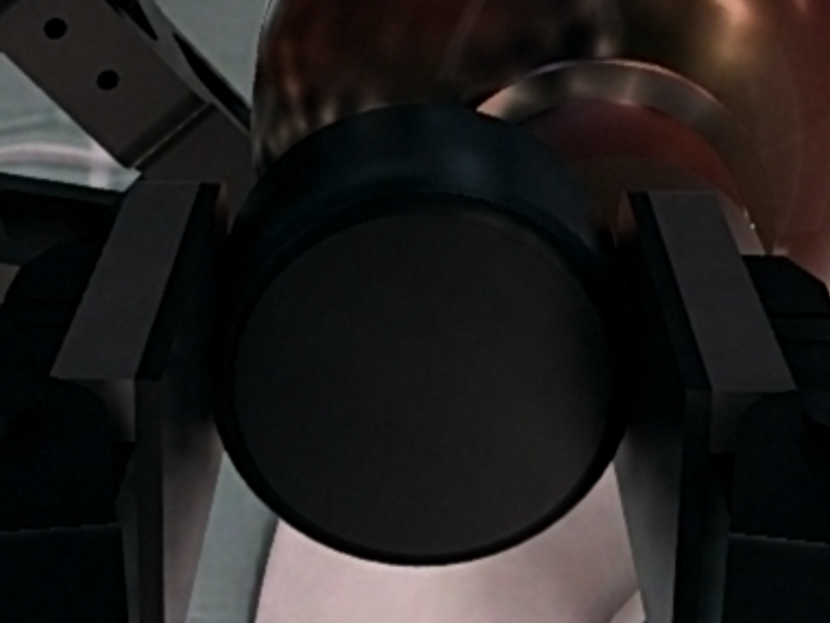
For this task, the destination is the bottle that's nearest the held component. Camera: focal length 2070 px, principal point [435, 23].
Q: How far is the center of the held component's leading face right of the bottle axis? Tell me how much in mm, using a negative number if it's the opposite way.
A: -14.8
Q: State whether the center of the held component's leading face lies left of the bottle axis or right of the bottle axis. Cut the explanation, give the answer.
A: Left
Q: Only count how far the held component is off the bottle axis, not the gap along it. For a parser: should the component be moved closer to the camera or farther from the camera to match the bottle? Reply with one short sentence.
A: It should be moved farther from the camera.
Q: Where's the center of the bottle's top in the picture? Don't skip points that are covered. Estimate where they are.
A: [614, 303]
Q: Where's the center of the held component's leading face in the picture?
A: [420, 289]
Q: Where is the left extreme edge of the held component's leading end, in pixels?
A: [224, 319]
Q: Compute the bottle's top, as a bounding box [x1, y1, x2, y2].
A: [457, 154, 772, 446]
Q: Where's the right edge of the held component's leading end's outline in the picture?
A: [617, 258]
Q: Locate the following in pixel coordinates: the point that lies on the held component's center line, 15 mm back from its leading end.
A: [422, 378]
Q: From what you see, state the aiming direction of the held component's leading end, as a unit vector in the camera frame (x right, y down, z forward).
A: [-0.01, -0.30, 0.96]
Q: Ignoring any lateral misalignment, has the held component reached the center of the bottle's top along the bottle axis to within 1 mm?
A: No
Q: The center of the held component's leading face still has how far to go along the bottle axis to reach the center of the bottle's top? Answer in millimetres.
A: 4.0 mm
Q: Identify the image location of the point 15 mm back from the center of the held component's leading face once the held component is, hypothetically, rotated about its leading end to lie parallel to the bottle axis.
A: [425, 374]
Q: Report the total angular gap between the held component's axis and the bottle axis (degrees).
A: 1°
